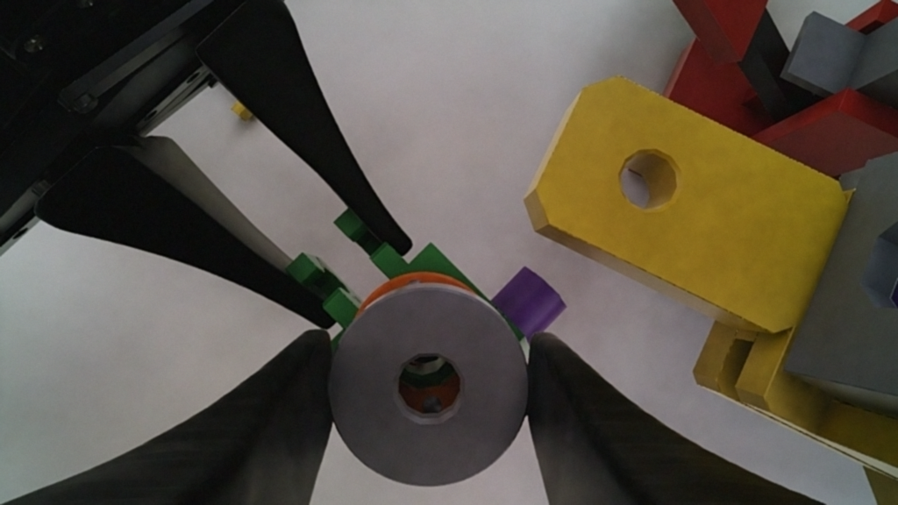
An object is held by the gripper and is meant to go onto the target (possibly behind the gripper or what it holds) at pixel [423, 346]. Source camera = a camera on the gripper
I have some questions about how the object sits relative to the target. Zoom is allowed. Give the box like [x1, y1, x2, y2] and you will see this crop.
[200, 155, 550, 505]
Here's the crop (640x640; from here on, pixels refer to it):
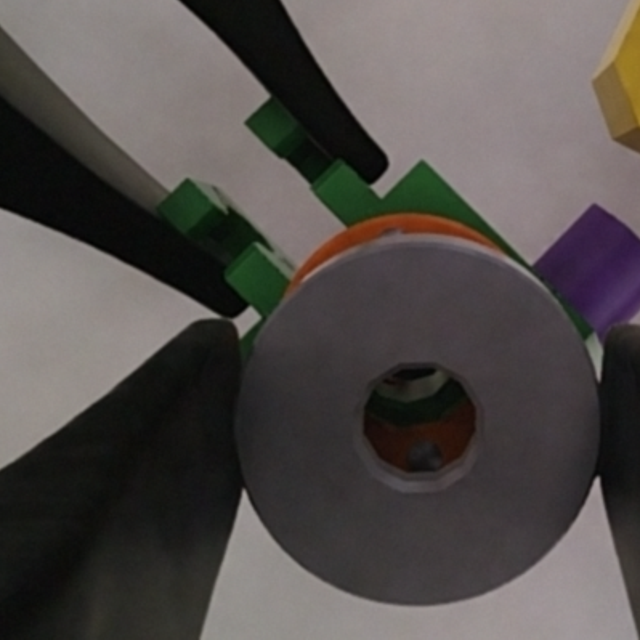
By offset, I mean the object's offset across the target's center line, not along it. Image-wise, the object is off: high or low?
Low
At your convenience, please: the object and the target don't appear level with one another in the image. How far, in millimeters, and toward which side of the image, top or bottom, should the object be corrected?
Toward the top, 6.5 mm
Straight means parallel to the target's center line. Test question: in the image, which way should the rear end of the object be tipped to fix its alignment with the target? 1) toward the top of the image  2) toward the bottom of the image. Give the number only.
1
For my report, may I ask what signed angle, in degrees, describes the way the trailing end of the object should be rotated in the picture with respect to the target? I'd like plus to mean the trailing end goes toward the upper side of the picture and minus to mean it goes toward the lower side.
+8°
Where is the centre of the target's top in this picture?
(408, 350)
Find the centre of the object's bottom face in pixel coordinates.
(420, 402)
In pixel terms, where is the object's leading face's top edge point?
(420, 232)
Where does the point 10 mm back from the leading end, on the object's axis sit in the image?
(419, 426)
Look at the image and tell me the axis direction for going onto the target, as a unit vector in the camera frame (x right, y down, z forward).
[-0.02, 0.09, 1.00]
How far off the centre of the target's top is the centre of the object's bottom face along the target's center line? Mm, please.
Can't tell exactly when looking along the axis: about 1 to 15 mm. A look from the side would help.
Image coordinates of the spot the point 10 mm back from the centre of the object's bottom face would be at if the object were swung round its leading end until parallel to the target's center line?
(419, 415)
